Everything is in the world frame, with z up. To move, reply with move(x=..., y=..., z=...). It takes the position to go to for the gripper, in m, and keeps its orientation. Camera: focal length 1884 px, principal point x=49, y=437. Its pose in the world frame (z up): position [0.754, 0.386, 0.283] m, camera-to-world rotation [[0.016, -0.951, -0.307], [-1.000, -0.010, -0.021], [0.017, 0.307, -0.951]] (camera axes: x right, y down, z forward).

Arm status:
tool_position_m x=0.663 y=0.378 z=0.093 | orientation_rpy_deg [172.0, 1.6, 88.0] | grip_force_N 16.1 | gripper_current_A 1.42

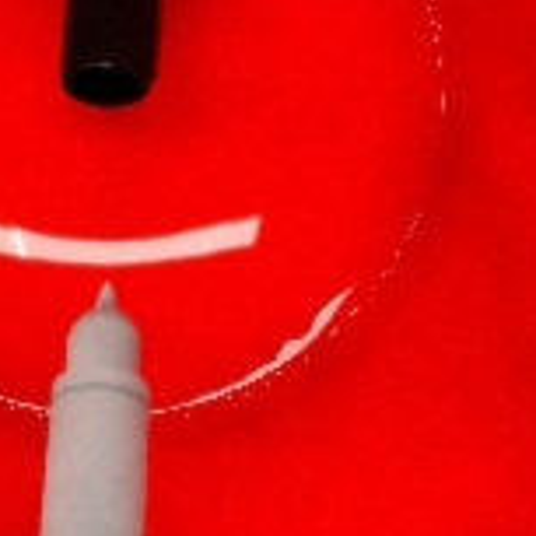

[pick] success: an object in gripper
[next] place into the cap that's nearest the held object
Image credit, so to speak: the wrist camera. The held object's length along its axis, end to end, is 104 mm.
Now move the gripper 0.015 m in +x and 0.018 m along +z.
move(x=0.678, y=0.378, z=0.111)
